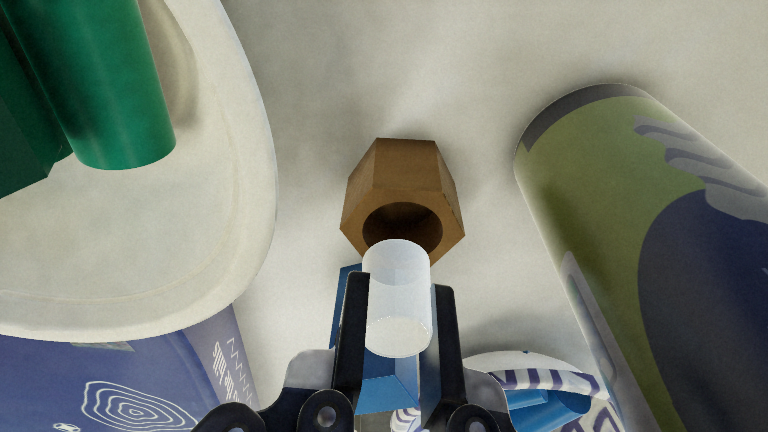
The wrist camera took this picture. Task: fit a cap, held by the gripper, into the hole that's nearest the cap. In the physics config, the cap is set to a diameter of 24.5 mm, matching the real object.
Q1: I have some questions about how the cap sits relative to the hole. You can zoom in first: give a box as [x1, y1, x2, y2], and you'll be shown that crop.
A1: [290, 120, 540, 370]
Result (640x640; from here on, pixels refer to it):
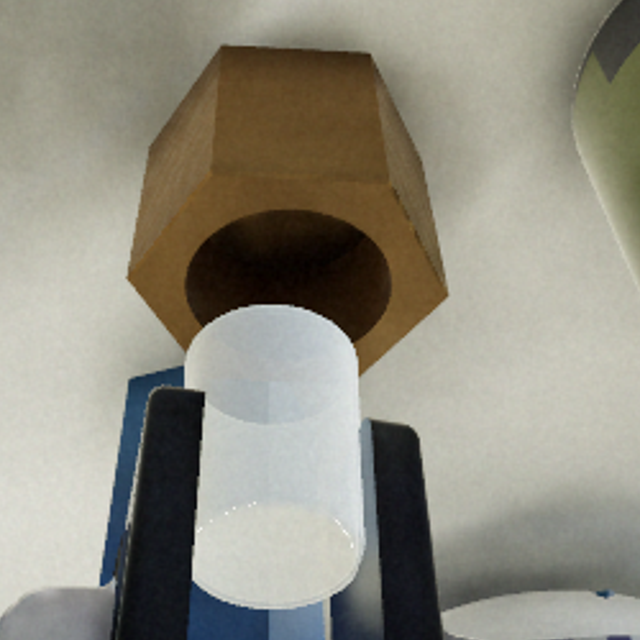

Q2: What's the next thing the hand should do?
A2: Tilt the cap's back end 3.6° further from the camera, pivoting on its leading end. Move the cap 2.4 mm to the right and 14.2 mm nearer to the camera. Then push it straight in.
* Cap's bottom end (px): (271, 368)
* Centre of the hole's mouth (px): (288, 290)
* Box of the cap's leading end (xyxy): [185, 303, 357, 427]
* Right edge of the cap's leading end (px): (357, 368)
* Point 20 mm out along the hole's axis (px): (289, 406)
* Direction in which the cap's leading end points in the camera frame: [0.02, -0.60, 0.80]
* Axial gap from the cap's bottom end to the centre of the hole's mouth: 1.4 mm
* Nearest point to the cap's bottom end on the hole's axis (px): (288, 297)
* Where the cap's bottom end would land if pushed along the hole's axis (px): (271, 361)
